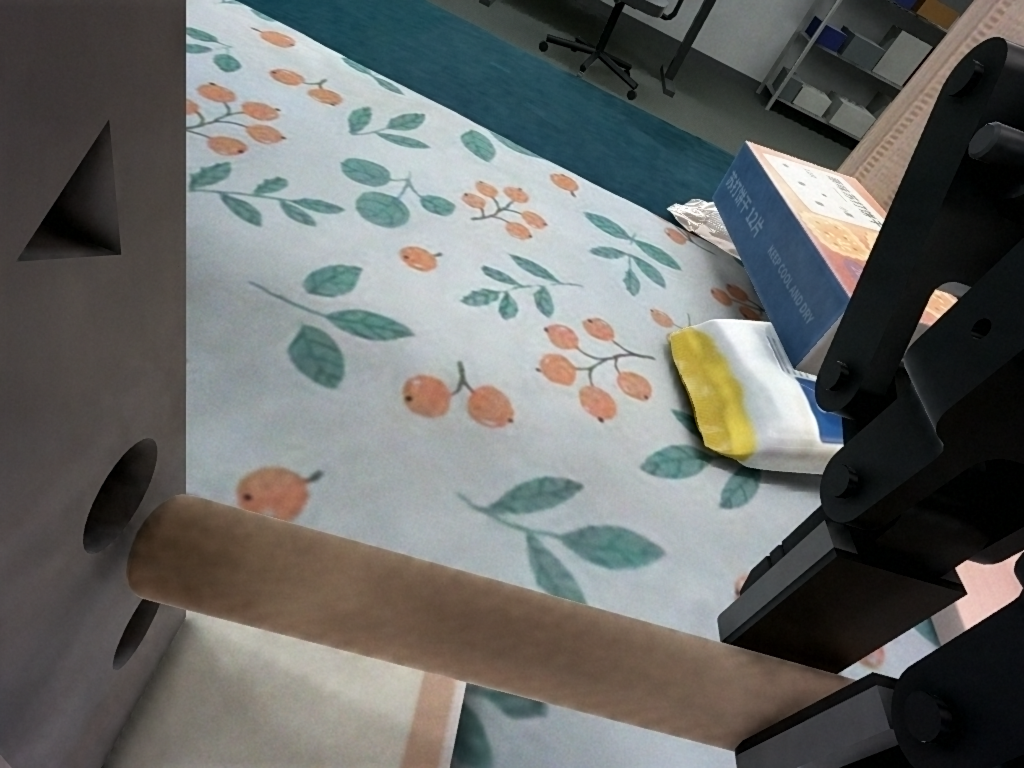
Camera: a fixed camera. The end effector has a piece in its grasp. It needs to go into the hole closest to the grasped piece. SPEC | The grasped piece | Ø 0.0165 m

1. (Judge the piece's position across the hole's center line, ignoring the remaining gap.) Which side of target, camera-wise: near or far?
Far.
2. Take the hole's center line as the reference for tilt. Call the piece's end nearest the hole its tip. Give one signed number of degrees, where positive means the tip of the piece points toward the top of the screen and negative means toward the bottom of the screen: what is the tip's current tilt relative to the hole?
-2.1
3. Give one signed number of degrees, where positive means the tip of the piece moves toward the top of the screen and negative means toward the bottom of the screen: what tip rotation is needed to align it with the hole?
2.1
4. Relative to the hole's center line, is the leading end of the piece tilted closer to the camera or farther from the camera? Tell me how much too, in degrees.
4.3° farther
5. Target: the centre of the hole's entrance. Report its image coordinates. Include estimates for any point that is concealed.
(123, 494)
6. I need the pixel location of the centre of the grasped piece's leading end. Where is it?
(141, 538)
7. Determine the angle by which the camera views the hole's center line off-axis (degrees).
71.6
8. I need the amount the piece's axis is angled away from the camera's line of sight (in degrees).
69.9
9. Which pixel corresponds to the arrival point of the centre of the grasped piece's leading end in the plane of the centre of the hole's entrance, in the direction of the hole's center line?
(125, 532)
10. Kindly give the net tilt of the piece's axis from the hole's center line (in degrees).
4.7
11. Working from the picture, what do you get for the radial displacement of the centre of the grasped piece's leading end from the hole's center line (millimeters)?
10
